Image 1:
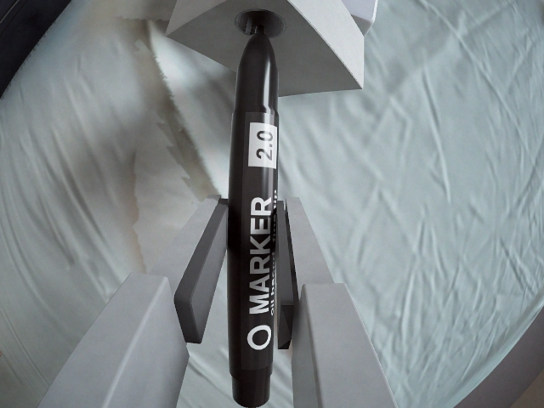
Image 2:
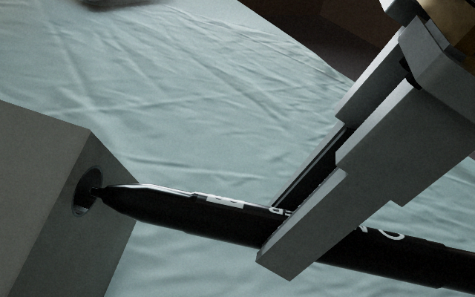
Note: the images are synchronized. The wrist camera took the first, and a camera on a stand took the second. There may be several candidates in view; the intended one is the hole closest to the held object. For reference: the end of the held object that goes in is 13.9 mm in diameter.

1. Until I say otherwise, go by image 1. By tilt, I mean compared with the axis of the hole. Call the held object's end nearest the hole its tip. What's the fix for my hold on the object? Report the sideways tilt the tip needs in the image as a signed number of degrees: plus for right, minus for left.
5°
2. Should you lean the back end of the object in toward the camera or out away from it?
away
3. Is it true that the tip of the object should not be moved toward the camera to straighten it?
No
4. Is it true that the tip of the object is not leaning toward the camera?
Yes
